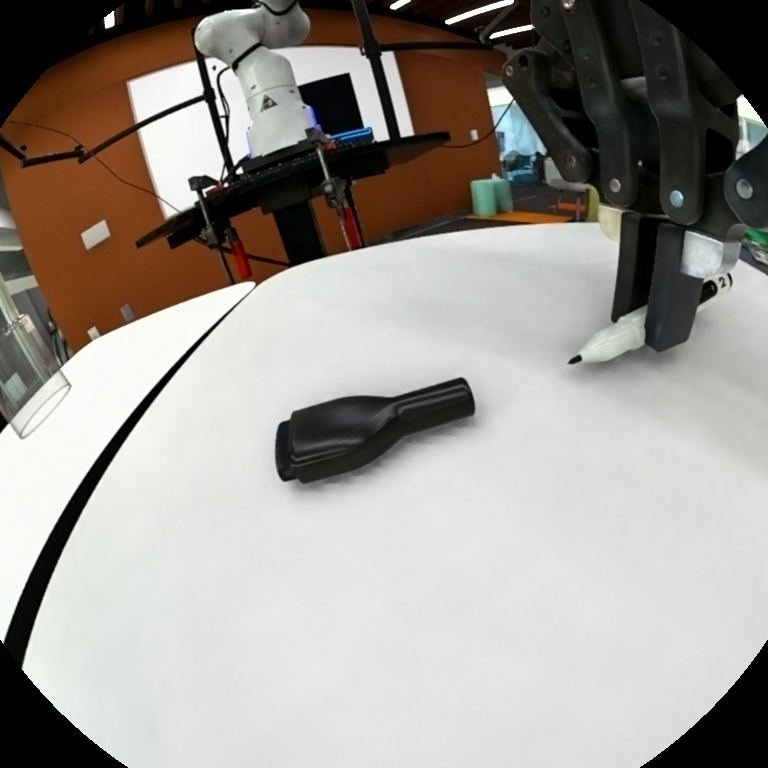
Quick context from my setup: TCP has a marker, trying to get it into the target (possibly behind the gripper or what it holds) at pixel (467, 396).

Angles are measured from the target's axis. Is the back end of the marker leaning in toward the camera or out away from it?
toward

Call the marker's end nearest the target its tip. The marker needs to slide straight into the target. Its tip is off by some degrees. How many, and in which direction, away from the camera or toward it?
5 degrees, away from the camera.

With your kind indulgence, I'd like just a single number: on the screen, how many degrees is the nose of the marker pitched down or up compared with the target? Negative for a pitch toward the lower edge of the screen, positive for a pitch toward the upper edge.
-6°

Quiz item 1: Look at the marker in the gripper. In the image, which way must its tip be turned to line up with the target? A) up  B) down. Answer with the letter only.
A

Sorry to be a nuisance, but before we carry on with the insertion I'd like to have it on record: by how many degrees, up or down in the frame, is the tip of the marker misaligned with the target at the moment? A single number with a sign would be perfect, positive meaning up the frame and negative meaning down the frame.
-6°
